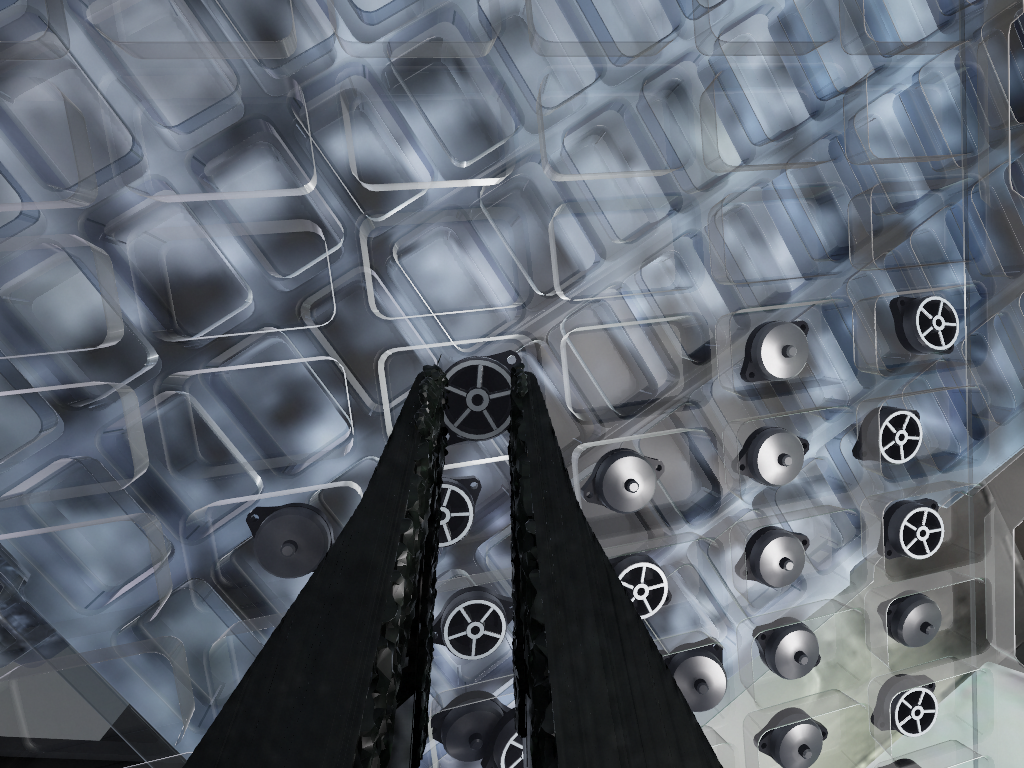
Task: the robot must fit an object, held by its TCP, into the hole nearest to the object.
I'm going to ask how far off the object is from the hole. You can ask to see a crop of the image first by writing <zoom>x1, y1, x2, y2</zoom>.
<zoom>290, 250, 580, 540</zoom>
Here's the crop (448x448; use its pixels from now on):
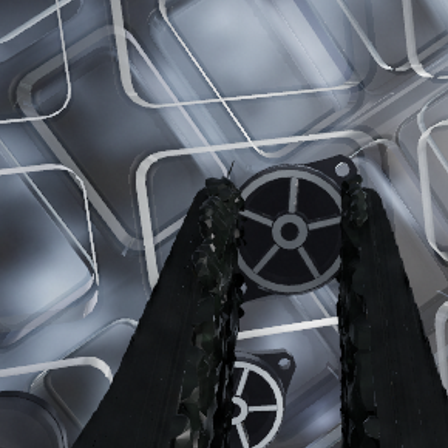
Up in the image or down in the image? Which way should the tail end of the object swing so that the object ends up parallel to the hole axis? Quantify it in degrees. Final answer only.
Down, 1 degree
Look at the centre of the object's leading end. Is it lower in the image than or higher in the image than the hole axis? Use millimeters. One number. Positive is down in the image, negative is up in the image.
0
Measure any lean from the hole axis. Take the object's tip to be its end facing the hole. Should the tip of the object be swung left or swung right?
It should be swung left.
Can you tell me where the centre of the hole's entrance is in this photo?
(267, 217)
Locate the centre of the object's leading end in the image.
(291, 227)
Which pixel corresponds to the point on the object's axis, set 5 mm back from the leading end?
(290, 230)
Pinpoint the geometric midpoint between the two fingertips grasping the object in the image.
(290, 200)
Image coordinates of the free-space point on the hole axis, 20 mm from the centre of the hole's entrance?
(281, 229)
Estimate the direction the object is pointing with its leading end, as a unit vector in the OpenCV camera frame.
[-0.03, -0.06, 1.00]
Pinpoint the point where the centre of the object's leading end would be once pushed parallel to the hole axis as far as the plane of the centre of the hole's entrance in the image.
(280, 218)
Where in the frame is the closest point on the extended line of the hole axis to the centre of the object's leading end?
(277, 226)
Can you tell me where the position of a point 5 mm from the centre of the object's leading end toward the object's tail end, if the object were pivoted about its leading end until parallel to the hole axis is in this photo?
(295, 231)
